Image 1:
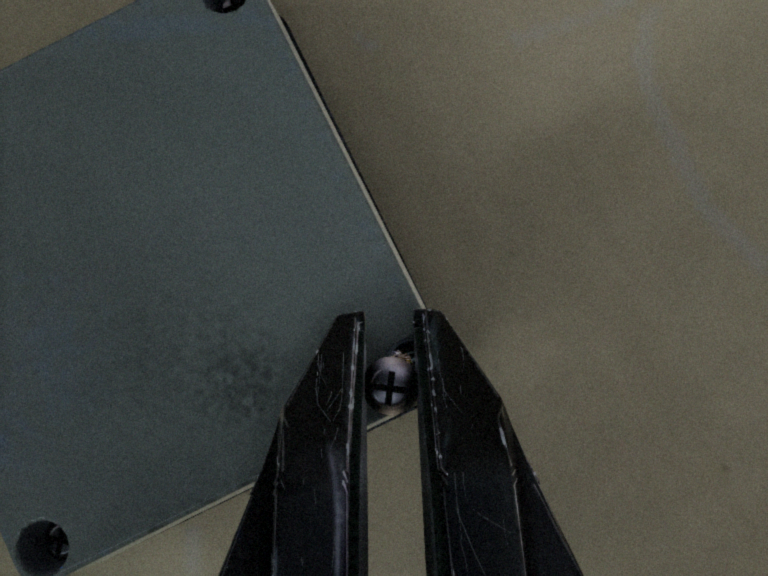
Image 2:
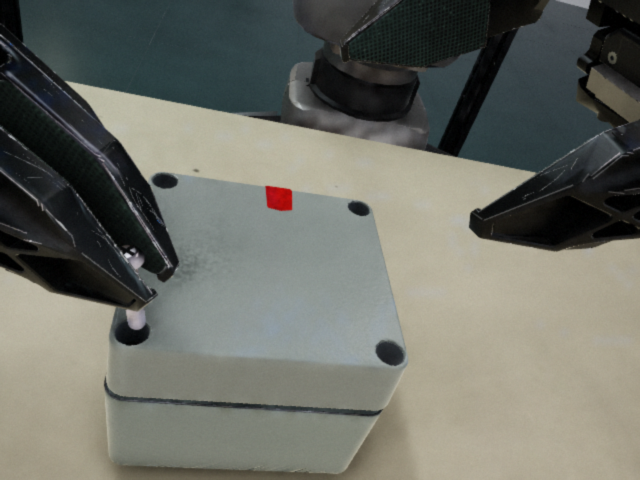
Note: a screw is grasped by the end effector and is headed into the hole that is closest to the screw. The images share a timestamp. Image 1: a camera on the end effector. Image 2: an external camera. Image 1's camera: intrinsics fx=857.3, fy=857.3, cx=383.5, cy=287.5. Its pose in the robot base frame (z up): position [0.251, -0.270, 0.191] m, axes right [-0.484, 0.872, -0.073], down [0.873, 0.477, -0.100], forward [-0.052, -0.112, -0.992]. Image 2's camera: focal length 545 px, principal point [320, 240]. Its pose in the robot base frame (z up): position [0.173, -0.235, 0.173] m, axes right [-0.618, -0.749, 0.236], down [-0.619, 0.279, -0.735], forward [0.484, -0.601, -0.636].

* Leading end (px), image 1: [398, 363]
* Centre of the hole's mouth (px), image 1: [410, 364]
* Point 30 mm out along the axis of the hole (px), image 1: [400, 362]
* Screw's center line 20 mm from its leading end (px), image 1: [391, 383]
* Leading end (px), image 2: [137, 324]
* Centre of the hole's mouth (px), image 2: [132, 331]
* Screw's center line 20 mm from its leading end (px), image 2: [128, 264]
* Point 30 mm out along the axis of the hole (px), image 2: [134, 242]
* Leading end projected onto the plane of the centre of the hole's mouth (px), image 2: [137, 326]
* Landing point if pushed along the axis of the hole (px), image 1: [399, 363]
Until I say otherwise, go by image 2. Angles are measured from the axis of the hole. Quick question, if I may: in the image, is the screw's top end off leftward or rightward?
It is off 6.9° leftward.
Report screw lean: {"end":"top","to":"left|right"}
{"end":"top","to":"left"}
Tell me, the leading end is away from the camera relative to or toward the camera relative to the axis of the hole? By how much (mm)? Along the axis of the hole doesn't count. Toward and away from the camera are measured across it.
Away, 1.4 mm
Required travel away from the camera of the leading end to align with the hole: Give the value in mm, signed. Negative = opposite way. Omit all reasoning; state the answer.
-1.4
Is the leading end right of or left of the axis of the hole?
Right
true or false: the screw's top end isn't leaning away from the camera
false
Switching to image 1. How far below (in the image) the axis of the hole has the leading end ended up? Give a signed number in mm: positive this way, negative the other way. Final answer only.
-0.2
